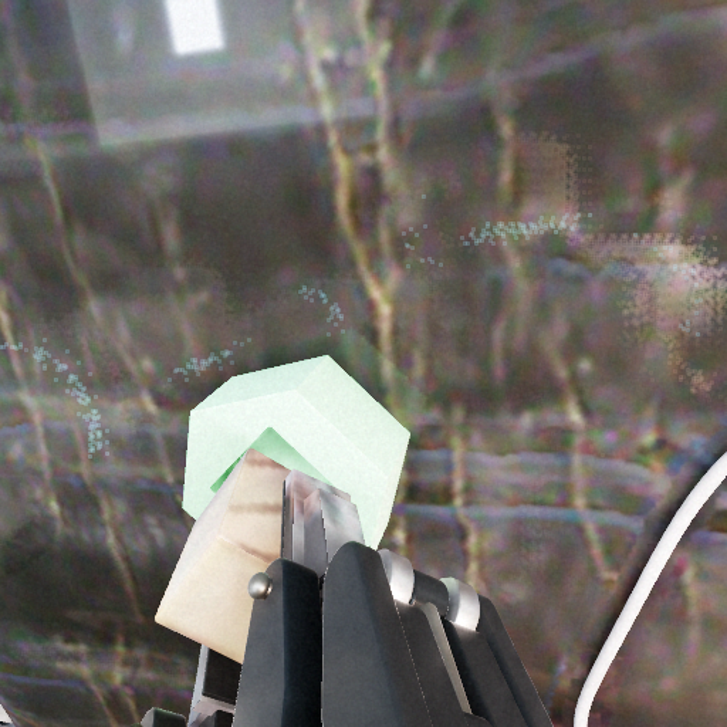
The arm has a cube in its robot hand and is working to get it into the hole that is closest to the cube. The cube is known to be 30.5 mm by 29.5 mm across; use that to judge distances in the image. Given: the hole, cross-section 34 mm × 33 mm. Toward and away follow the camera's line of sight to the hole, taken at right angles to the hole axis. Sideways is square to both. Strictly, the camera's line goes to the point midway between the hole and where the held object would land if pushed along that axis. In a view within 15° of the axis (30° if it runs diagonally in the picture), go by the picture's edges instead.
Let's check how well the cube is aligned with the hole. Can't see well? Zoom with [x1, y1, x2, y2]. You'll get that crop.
[130, 270, 500, 640]
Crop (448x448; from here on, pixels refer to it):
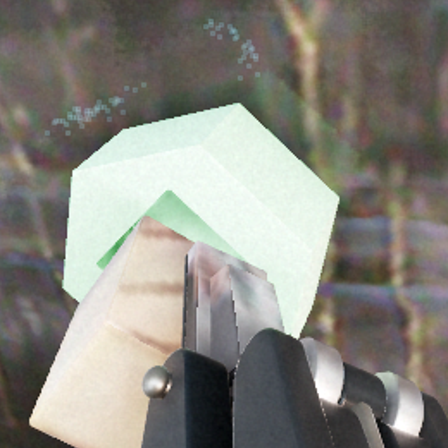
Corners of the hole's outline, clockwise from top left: (168, 187), (267, 280), (187, 349), (95, 263)
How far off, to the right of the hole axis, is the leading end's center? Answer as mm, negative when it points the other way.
1
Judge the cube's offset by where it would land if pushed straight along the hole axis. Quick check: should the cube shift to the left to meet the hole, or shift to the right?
It should shift to the left.
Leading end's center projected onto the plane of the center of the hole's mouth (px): (207, 240)
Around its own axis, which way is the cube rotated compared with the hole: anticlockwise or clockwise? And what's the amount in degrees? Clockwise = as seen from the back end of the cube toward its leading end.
Anticlockwise, 6°
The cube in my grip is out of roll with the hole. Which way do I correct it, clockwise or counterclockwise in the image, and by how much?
Clockwise, by 6°.
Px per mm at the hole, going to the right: 4.0
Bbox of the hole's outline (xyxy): [95, 187, 267, 349]
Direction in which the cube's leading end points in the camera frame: [0.05, -0.44, 0.90]
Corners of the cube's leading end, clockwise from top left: (145, 211), (263, 279), (190, 365), (77, 305)
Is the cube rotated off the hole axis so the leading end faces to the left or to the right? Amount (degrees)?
Left, 14°
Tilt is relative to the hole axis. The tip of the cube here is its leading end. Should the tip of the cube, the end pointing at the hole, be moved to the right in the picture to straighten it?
Yes
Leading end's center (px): (169, 292)
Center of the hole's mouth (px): (178, 271)
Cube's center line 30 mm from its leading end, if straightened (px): (102, 383)
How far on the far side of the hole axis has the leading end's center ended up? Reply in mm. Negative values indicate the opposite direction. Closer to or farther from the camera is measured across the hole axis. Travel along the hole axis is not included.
-14
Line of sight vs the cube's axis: 40°
